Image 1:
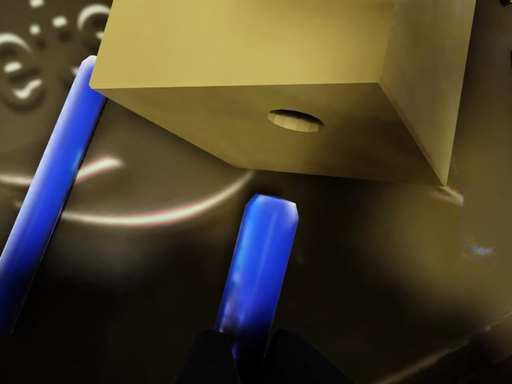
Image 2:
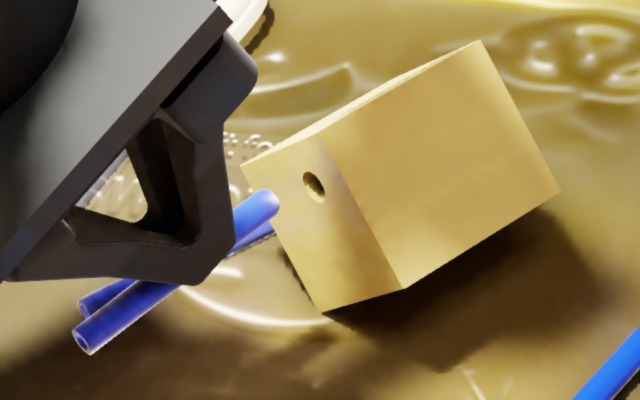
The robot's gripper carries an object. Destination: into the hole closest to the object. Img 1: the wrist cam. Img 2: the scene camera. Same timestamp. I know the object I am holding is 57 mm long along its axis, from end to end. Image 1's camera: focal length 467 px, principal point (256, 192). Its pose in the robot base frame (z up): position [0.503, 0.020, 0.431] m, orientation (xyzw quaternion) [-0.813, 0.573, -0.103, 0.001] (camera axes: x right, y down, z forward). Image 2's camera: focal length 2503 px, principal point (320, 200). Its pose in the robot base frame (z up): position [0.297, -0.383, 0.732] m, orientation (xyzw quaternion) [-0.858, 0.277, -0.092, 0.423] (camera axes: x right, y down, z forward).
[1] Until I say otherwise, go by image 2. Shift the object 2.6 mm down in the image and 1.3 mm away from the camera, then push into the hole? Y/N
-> No. Swing the object's back end 6.5 degrees up in the image and 6.6 degrees towards the camera, pivoting on its leading end. Then make that move, and push it straight in.
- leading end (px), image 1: (276, 196)
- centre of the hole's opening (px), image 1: (295, 121)
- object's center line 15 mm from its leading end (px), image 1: (247, 311)
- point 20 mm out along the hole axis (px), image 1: (263, 267)
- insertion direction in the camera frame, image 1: [0.22, -0.96, 0.15]
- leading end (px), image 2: (273, 197)
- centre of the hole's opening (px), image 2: (314, 187)
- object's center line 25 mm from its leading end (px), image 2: (190, 260)
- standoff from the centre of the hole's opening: 11.1 mm
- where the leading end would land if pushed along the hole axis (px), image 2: (310, 176)
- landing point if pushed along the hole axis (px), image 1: (294, 113)

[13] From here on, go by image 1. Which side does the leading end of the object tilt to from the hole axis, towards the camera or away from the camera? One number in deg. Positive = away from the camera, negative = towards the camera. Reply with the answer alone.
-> -9.1

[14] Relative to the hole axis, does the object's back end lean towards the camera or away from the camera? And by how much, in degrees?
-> 9.1 degrees away
